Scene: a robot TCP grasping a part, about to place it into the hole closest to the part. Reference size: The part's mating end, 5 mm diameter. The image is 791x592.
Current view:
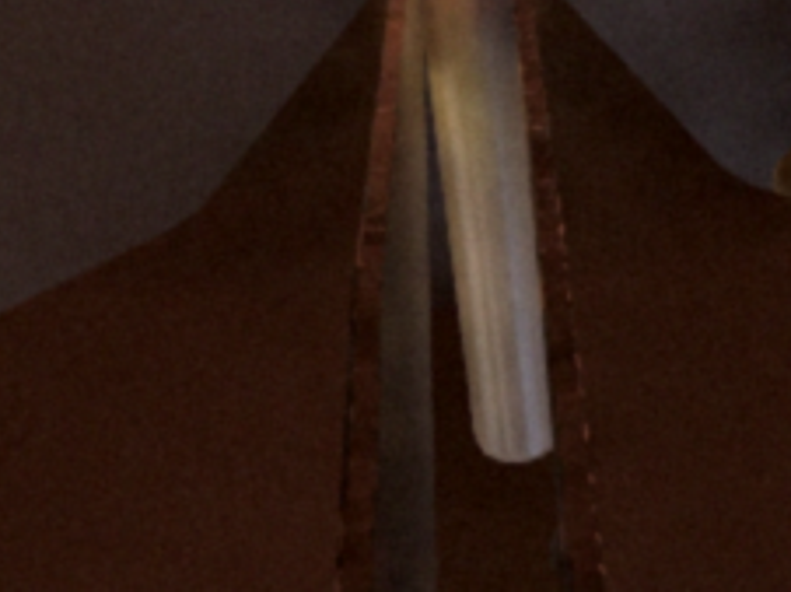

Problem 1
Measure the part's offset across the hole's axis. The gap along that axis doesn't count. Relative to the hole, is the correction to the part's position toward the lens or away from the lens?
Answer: Away from the lens
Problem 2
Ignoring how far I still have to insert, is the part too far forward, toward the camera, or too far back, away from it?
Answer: It's too far forward.
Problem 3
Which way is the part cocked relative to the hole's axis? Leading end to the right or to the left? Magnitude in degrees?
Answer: Right, 8.8°
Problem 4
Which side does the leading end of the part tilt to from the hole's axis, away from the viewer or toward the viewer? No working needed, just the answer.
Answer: Toward
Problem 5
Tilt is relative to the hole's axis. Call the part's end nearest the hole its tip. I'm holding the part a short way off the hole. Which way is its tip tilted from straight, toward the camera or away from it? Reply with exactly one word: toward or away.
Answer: toward
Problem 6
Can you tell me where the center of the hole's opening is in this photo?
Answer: (599, 555)
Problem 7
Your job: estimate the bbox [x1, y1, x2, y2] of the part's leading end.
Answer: [475, 406, 561, 466]
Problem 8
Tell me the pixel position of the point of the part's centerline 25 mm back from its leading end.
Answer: (473, 45)
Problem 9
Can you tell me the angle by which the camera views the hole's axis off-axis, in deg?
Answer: 39.7°
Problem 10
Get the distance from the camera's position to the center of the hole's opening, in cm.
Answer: 10.7 cm
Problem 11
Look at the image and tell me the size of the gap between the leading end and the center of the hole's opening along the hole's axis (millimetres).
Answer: 13 mm
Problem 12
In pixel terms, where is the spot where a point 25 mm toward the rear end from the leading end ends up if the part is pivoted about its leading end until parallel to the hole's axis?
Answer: (544, 72)
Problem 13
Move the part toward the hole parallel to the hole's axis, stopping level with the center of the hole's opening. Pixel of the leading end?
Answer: (508, 586)
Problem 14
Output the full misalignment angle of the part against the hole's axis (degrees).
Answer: 10.5°
